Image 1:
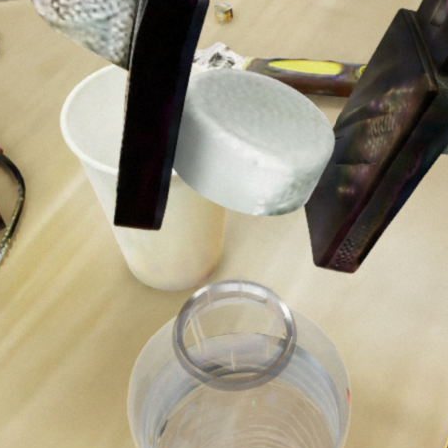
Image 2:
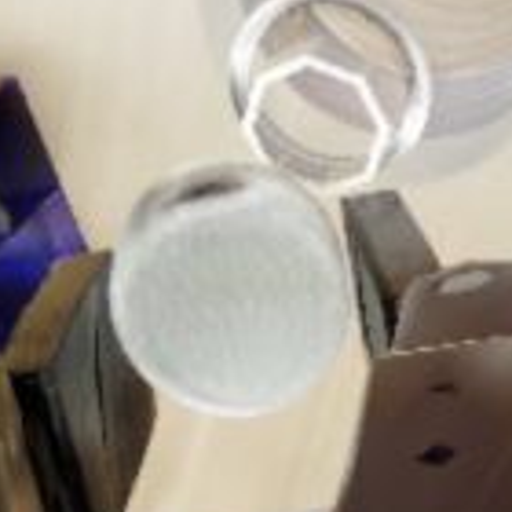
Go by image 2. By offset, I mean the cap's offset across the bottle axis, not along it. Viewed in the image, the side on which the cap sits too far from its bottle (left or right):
Right
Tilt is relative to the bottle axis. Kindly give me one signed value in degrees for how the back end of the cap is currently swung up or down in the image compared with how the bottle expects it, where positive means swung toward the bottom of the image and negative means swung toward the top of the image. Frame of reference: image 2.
-12°
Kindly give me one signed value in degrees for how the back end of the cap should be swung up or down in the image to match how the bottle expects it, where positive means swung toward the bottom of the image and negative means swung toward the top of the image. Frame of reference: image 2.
+12°
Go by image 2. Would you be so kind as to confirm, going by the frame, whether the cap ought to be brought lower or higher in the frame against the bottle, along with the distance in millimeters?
Lower, 1.6 mm
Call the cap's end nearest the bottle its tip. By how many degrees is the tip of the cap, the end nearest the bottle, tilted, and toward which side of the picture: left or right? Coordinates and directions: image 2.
16° to the left
